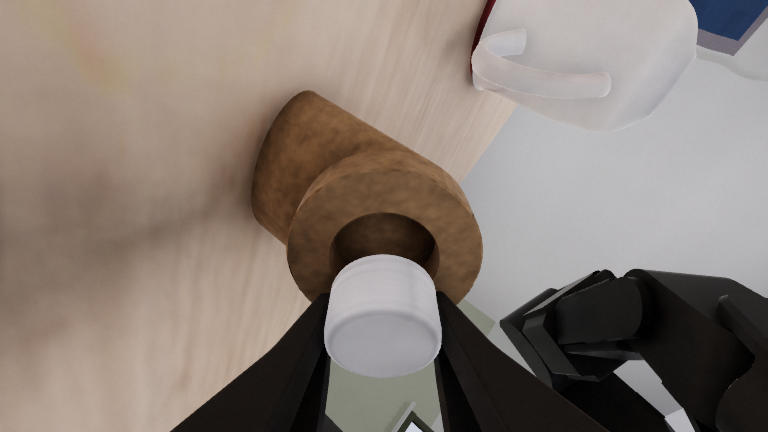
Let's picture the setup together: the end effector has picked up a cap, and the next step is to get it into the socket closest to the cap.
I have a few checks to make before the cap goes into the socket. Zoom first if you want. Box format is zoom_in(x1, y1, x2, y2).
zoom_in(260, 170, 480, 390)
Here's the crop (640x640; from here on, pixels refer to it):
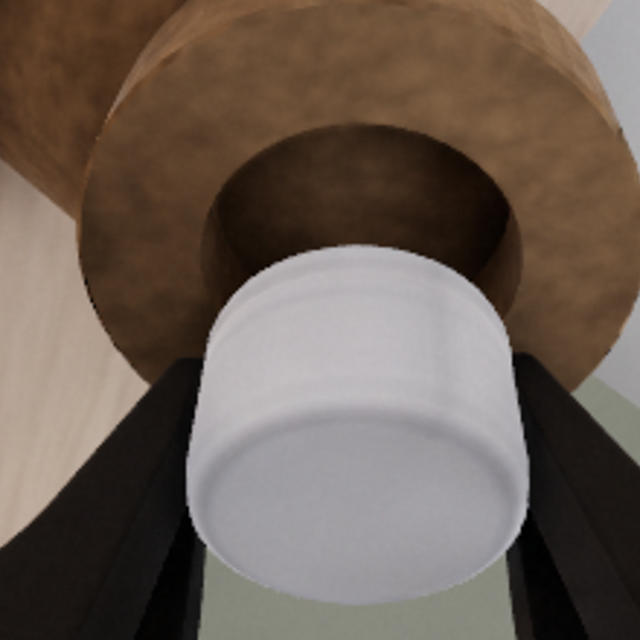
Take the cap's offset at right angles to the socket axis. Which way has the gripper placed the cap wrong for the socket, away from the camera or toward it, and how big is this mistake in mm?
Away from the camera, 8.9 mm.
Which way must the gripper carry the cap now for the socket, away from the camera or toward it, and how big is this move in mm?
Toward the camera, 8.9 mm.
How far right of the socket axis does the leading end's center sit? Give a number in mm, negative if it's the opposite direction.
0.0
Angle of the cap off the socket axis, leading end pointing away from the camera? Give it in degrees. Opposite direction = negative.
-6.0
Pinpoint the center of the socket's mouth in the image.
[361, 265]
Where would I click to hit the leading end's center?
[358, 344]
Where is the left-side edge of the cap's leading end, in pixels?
[215, 342]
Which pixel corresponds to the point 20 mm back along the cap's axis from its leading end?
[357, 503]
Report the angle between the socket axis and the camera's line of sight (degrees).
36.2°
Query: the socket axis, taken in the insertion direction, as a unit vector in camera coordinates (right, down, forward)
[0.02, -0.48, 0.88]
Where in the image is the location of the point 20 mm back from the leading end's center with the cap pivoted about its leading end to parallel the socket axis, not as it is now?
[354, 488]
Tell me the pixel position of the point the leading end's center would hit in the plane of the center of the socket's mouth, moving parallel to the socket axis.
[359, 330]
